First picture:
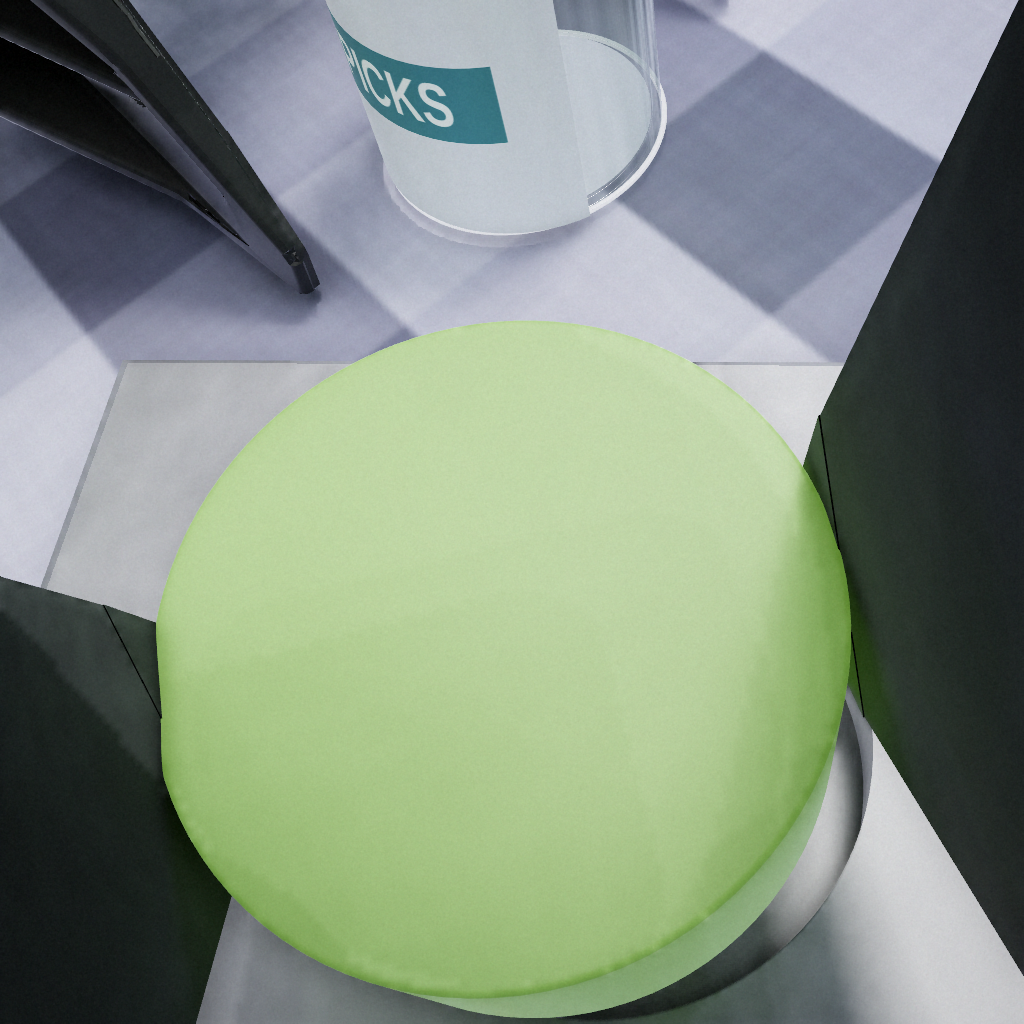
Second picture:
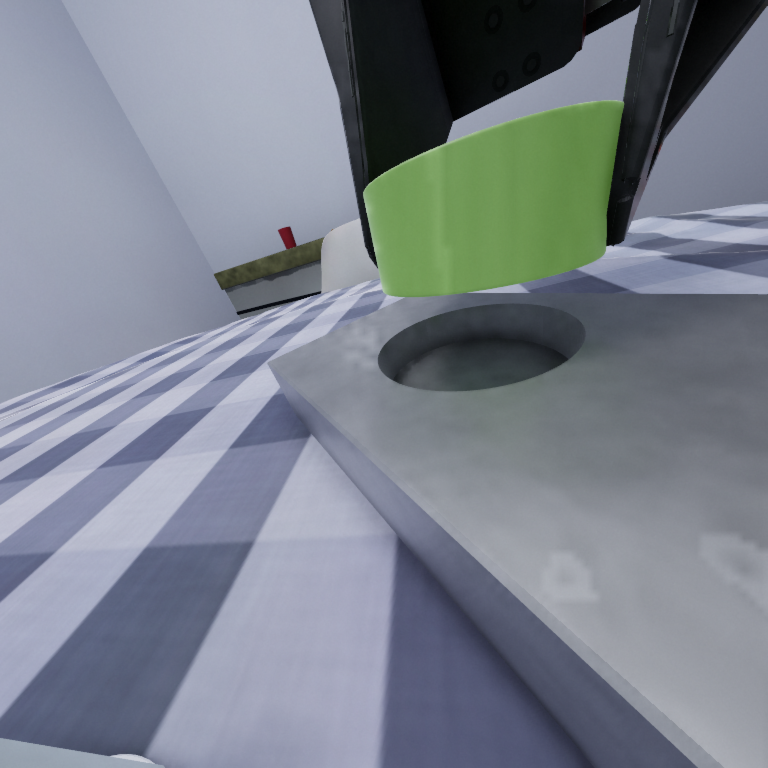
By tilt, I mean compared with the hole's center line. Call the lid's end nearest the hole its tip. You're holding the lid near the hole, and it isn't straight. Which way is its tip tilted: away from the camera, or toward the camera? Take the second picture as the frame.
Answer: toward
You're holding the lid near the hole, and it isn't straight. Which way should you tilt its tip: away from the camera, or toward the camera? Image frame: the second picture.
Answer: away
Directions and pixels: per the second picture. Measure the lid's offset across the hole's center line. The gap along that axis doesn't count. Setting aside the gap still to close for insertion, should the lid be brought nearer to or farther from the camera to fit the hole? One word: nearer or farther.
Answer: nearer
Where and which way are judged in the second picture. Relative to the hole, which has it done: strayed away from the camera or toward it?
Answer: away
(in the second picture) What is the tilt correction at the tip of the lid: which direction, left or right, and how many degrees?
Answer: Right, 3°
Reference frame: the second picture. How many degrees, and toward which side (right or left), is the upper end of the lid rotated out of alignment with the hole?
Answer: 3° to the right
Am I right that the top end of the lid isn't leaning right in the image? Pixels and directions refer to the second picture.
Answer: No
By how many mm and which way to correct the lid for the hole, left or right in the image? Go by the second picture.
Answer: 4.3 mm left
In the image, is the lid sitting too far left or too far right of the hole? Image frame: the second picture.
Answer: Right
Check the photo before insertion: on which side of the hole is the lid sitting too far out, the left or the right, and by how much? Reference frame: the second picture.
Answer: The right, 4.3 mm
